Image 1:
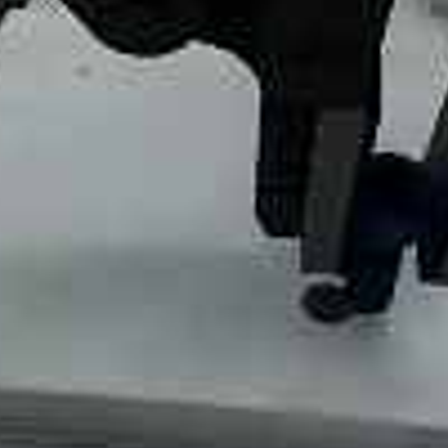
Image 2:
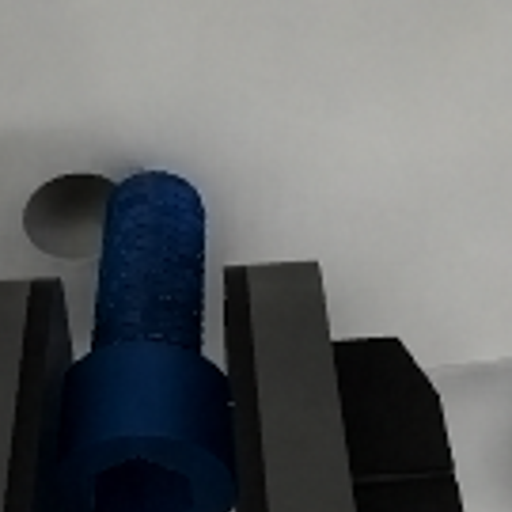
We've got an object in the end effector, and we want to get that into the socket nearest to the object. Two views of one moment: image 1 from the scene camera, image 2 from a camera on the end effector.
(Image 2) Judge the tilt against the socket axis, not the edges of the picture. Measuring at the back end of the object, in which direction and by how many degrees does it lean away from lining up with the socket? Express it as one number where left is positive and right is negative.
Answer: +6.8°
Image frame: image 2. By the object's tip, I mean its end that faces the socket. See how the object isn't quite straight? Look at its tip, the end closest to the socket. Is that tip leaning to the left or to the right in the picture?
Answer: Right
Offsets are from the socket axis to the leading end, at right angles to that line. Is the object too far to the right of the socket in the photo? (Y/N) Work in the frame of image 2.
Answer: Y
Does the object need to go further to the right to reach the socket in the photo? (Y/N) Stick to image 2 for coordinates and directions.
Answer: N
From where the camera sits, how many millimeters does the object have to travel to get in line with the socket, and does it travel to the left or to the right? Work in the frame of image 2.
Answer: 6 mm, to the left
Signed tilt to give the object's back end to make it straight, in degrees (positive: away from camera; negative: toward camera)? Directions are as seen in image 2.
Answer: -7.1°
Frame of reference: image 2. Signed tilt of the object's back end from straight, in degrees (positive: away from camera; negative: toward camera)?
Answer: +7.1°
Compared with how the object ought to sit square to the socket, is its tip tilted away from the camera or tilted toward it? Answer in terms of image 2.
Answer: Toward it
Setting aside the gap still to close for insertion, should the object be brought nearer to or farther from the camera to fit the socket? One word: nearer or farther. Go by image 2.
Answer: farther
